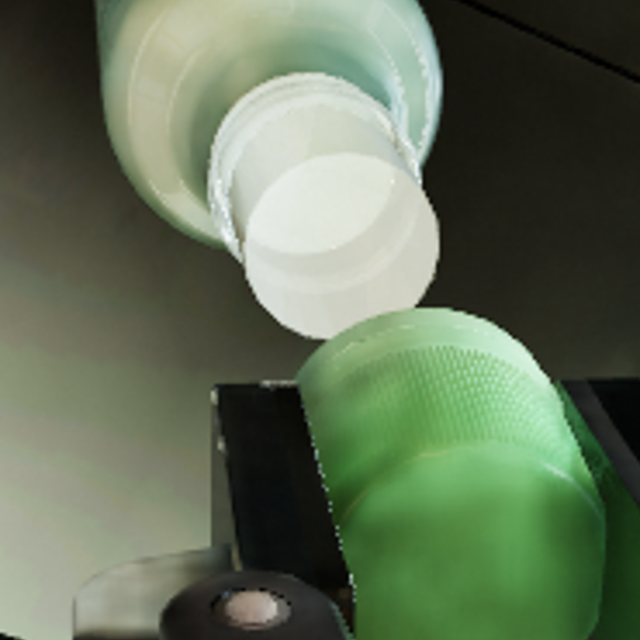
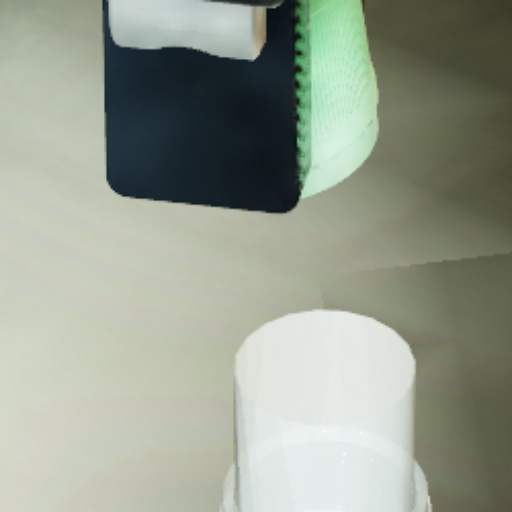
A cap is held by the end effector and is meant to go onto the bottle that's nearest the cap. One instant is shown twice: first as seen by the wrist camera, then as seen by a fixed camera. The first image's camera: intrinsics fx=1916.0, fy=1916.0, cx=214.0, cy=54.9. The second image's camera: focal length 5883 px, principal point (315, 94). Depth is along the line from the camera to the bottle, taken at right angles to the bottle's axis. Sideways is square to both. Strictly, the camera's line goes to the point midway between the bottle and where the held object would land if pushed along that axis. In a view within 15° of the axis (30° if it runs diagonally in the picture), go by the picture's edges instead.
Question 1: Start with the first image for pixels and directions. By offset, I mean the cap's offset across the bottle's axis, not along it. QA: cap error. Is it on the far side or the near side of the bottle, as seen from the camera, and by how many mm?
Far side, 6.5 mm
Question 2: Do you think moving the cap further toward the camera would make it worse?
No
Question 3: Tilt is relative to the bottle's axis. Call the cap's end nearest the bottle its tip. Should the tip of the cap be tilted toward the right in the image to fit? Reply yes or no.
no
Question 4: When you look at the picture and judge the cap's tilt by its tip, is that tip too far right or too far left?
The tip is too far right.
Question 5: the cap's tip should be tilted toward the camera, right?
no
